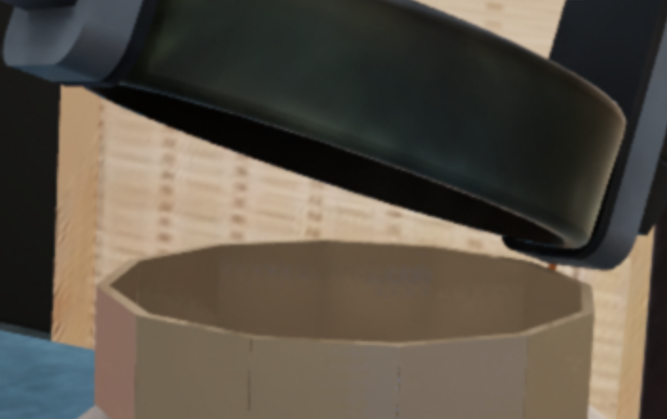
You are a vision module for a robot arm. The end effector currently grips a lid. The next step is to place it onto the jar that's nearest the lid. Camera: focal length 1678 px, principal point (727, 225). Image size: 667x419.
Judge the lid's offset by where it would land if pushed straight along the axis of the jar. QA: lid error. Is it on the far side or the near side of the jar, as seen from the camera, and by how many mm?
Far side, 7 mm

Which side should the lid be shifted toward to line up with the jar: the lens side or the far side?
the lens side

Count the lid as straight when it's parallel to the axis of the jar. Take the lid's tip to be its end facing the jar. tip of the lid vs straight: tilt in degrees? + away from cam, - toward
-13.1°

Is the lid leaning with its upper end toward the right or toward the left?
Its upper end is leaning toward the right.

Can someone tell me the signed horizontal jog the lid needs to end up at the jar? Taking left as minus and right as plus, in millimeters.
+3 mm

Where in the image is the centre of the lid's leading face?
(332, 168)

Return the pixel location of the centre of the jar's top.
(356, 285)

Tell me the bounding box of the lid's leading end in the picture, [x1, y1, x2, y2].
[62, 72, 585, 251]

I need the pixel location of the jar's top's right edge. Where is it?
(595, 293)

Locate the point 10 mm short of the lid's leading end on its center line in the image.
(358, 92)

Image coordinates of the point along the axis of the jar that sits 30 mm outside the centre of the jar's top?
(367, 37)

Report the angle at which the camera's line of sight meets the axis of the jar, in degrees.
77.7

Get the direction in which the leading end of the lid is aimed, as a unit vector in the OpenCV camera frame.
[-0.30, 0.95, -0.12]

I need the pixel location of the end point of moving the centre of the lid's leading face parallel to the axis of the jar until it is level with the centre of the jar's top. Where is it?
(328, 272)

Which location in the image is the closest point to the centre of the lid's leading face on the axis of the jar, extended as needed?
(361, 178)
